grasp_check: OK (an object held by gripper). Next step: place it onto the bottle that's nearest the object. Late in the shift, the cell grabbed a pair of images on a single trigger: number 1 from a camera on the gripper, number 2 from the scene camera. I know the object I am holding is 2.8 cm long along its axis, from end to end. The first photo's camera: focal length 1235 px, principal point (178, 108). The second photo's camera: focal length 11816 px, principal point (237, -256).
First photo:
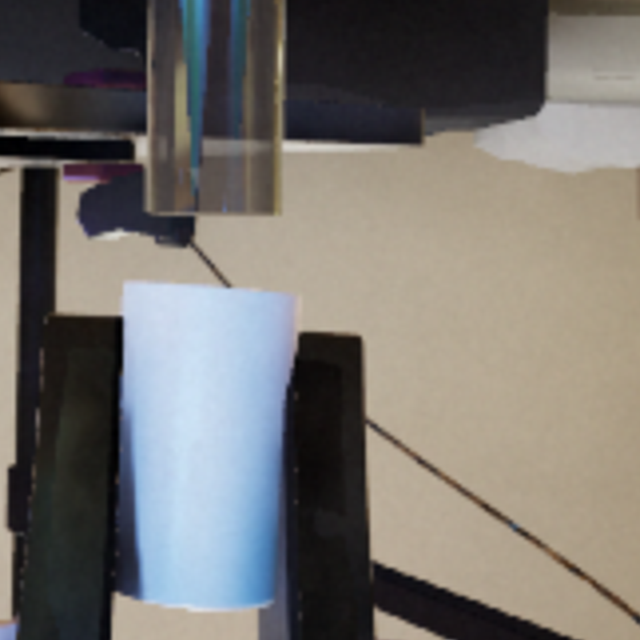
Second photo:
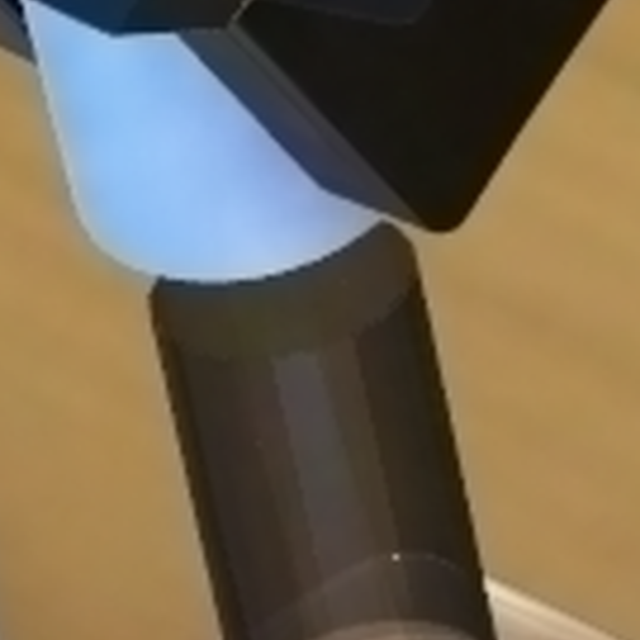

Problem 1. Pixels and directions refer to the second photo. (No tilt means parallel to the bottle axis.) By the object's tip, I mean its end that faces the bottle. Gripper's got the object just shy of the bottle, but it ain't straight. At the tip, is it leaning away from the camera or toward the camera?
Away
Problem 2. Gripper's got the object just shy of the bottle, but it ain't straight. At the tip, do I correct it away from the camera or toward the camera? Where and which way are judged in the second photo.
Toward
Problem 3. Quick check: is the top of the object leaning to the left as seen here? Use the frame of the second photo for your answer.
Yes.
